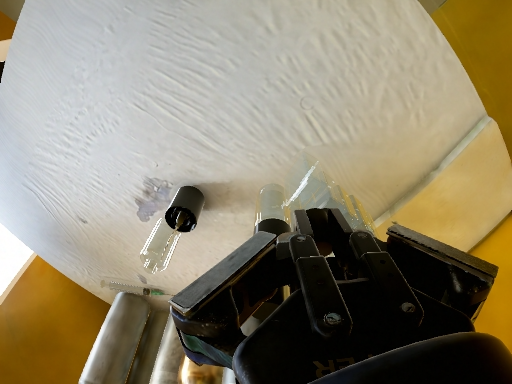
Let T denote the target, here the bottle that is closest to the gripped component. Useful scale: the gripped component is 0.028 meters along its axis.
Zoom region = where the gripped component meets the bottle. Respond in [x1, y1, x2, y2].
[270, 170, 370, 270]
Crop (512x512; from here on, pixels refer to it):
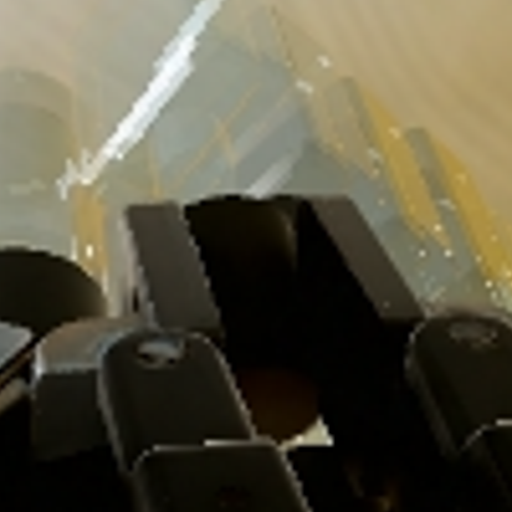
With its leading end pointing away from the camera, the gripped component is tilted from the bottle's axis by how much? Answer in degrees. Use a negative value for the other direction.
-12
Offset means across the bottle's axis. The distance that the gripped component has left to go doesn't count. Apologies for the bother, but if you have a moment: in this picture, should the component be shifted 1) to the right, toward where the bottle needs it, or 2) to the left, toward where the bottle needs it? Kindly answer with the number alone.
2
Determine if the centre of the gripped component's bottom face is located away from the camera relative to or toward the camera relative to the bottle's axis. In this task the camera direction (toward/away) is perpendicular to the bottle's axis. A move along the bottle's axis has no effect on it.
toward
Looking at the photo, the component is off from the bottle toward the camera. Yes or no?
Yes
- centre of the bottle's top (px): x=196, y=183
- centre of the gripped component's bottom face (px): x=222, y=244
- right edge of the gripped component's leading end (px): x=292, y=230
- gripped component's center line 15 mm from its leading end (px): x=237, y=332
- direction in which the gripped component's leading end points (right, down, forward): [0.01, -0.68, 0.73]
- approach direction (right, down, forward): [0.05, -0.52, 0.85]
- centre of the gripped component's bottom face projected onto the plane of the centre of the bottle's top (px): x=204, y=160
